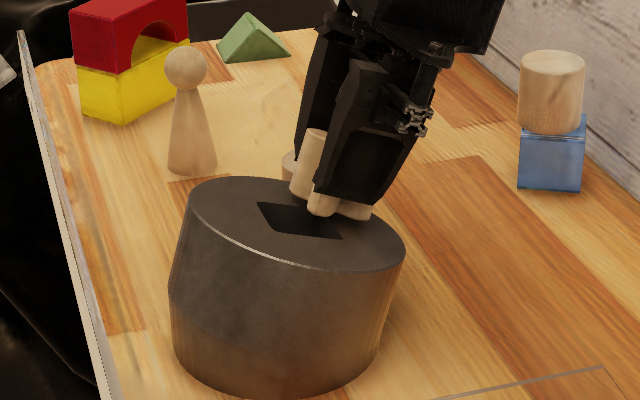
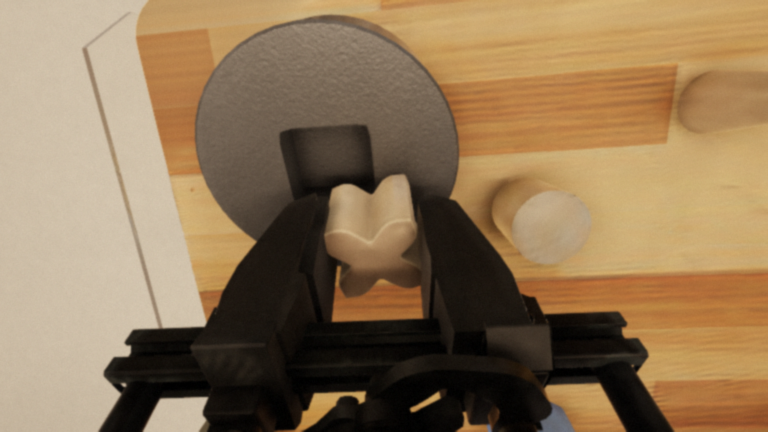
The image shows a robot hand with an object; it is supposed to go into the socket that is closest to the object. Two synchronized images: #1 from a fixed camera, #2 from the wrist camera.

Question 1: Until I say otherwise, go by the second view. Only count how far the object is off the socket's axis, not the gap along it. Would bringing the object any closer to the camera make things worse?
No
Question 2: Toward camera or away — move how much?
11.9 mm toward the camera.
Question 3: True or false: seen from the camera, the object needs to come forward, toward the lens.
True
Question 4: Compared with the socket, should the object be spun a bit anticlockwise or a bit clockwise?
clockwise
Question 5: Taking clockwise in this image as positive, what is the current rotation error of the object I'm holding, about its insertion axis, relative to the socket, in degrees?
-8°
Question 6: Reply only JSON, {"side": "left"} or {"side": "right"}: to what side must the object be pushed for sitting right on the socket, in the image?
{"side": "left"}
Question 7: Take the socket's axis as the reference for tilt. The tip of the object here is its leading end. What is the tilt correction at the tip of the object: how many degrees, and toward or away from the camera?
2° away from the camera
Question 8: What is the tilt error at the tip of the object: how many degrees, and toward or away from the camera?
2° toward the camera
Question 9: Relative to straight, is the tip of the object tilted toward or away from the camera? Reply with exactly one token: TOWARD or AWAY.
TOWARD
